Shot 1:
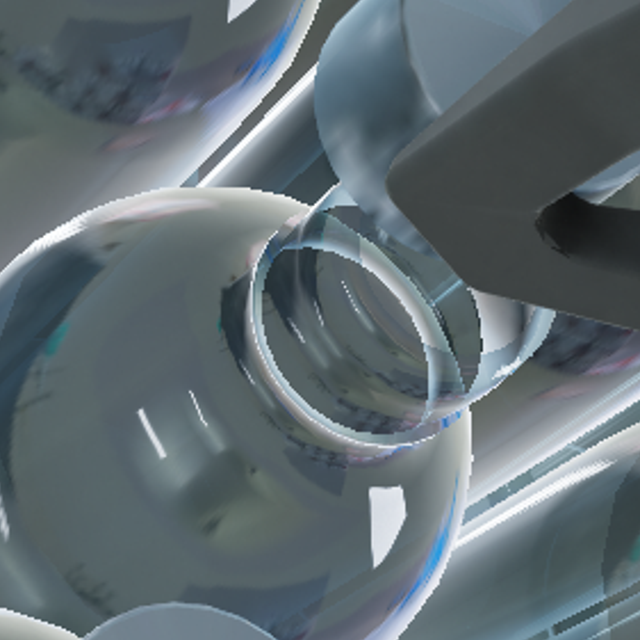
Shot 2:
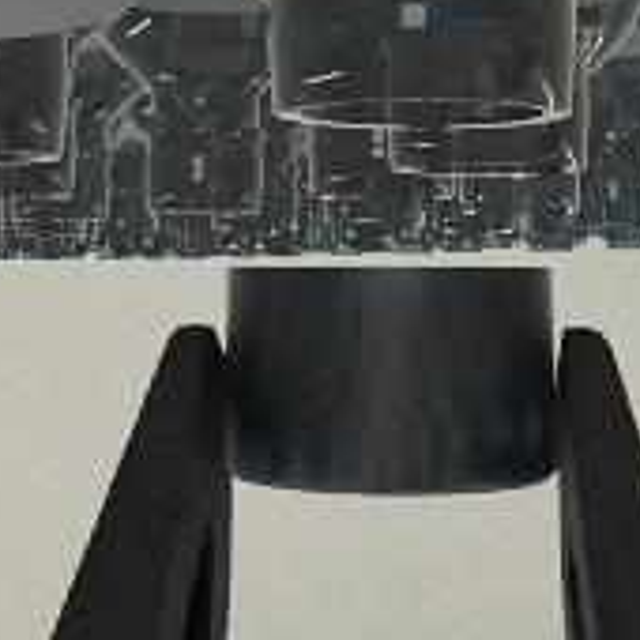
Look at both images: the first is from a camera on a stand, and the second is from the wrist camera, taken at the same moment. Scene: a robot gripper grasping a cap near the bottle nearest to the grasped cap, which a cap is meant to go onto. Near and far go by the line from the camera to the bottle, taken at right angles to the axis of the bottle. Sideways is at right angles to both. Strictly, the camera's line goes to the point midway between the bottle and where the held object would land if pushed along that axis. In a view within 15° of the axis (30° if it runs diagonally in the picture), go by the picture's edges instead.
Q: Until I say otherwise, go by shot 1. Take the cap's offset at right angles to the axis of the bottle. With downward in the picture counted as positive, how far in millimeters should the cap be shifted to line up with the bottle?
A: +9.6 mm

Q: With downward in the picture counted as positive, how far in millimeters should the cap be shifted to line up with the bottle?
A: +9.6 mm
